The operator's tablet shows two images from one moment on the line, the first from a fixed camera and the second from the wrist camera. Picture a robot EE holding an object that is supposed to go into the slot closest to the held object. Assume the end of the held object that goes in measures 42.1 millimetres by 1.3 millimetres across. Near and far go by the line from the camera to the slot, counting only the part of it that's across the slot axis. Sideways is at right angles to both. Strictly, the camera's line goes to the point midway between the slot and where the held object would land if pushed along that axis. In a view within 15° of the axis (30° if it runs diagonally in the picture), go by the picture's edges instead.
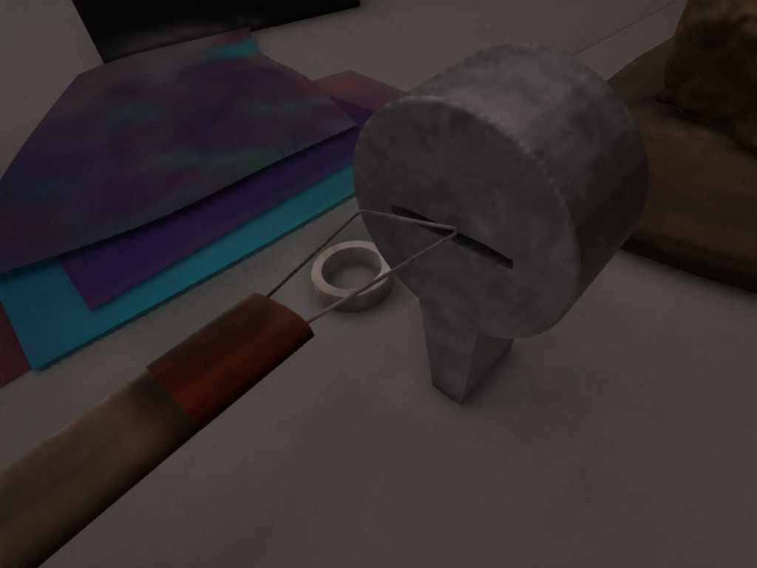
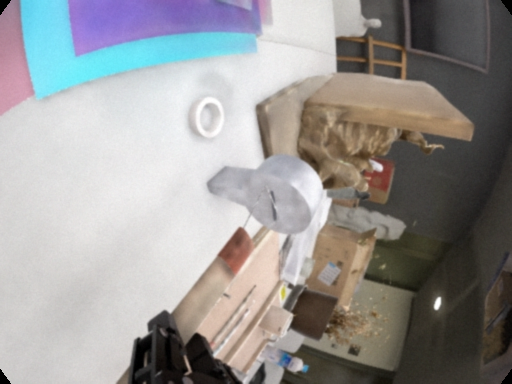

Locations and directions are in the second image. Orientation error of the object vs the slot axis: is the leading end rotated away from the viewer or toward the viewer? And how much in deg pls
Toward, 1°
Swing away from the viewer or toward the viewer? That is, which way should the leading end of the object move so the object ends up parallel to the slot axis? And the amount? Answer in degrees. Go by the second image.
Away, 1°
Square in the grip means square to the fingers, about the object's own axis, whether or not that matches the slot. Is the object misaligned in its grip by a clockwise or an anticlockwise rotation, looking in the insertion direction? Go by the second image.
Clockwise
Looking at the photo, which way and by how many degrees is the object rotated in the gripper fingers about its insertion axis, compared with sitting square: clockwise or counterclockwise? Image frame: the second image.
clockwise, 8°
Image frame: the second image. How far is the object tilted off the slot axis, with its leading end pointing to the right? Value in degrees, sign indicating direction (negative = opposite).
0
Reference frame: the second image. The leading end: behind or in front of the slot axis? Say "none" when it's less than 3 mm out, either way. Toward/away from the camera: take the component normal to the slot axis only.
In front
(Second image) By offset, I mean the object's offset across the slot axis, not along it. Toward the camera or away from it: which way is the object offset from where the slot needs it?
Toward
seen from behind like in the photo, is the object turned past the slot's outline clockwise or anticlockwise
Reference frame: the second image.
anticlockwise
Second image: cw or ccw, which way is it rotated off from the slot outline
ccw
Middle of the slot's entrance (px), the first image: (446, 233)
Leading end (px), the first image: (407, 218)
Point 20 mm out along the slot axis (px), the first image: (403, 269)
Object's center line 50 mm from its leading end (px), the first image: (281, 316)
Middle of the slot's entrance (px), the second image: (273, 207)
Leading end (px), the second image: (273, 201)
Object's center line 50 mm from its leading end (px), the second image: (246, 238)
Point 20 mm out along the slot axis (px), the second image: (264, 220)
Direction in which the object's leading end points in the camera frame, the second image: [0.50, -0.61, 0.62]
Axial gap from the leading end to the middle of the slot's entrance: 3.8 mm
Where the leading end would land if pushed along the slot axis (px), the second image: (275, 199)
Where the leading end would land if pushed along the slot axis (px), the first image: (415, 212)
